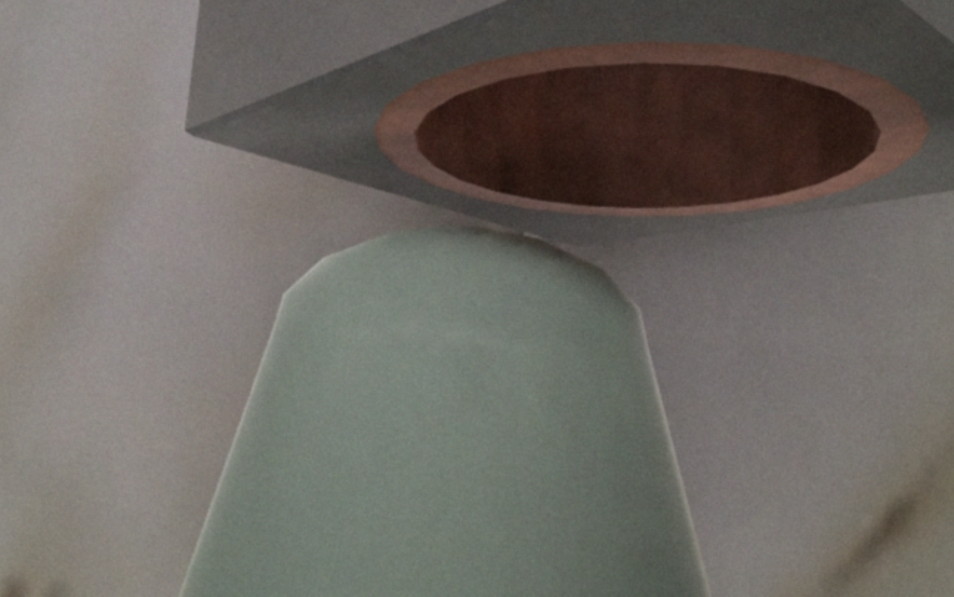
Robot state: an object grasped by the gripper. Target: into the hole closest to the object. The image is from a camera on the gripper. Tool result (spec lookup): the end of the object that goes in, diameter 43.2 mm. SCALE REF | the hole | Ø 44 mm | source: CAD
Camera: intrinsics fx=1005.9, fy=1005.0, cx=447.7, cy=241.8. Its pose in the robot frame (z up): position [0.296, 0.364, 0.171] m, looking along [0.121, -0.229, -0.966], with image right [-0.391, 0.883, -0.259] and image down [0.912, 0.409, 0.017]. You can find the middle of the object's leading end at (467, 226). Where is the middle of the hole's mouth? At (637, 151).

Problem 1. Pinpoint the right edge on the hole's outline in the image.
(870, 156)

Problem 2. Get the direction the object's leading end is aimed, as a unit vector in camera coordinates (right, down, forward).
[0.06, -1.00, 0.04]

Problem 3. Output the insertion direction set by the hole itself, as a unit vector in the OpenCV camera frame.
[0.05, -0.97, 0.22]

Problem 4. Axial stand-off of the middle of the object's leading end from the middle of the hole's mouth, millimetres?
9 mm

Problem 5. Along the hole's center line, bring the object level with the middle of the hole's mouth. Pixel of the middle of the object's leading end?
(471, 143)

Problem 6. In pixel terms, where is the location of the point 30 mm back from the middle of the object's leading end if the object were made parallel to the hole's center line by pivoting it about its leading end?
(451, 546)

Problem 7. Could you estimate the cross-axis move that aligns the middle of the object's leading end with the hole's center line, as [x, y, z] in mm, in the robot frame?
[-5.8, 14.9, -3.7]

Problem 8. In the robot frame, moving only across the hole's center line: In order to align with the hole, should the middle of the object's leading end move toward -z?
yes

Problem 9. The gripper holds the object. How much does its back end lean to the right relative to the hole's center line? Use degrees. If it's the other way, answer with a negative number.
-1

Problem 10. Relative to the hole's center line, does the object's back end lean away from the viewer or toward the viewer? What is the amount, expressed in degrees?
away, 10°

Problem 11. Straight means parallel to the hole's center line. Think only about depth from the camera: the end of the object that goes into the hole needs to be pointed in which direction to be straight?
Away from the camera

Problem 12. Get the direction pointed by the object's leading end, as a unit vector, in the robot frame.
[-0.93, -0.37, -0.07]

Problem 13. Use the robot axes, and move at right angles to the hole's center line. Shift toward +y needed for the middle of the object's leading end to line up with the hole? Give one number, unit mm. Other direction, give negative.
15
